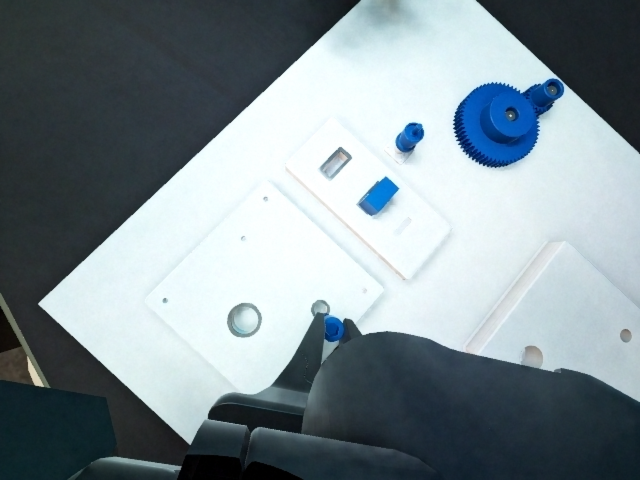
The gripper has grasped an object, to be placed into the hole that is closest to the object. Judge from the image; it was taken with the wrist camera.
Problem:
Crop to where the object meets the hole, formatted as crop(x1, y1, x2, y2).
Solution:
crop(260, 250, 360, 350)
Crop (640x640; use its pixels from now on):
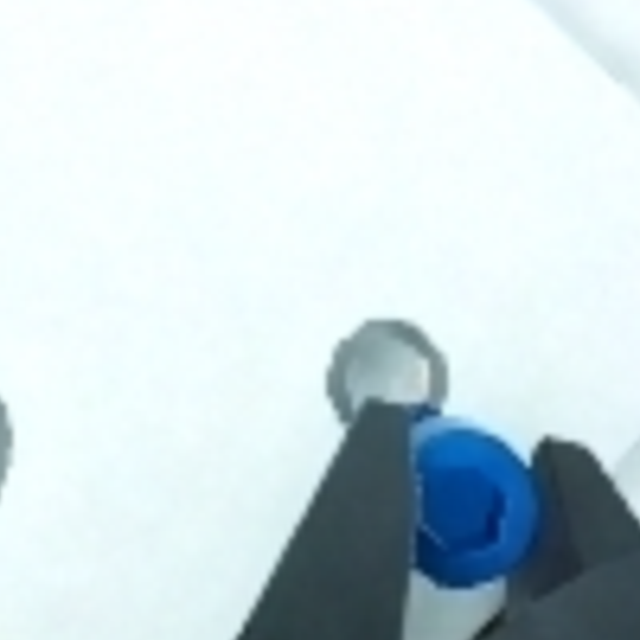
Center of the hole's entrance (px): [387, 382]
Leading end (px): [415, 446]
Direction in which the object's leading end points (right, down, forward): [-0.13, 0.14, 0.98]
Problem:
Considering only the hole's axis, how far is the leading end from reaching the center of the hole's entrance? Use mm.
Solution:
Can't tell exactly when looking along the axis: roughly 0 to 17 mm. A side view would settle it.
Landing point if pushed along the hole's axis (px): [411, 436]
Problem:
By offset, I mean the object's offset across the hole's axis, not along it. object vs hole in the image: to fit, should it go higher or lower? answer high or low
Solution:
high
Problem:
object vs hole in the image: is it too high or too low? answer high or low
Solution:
low
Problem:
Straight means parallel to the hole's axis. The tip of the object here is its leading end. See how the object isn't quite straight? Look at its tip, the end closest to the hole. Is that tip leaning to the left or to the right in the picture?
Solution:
Left
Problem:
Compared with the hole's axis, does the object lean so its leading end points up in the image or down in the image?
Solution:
Down
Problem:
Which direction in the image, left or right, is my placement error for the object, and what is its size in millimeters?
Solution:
Right, 2.4 mm
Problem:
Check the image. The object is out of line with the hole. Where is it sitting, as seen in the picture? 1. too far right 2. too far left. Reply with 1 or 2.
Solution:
1
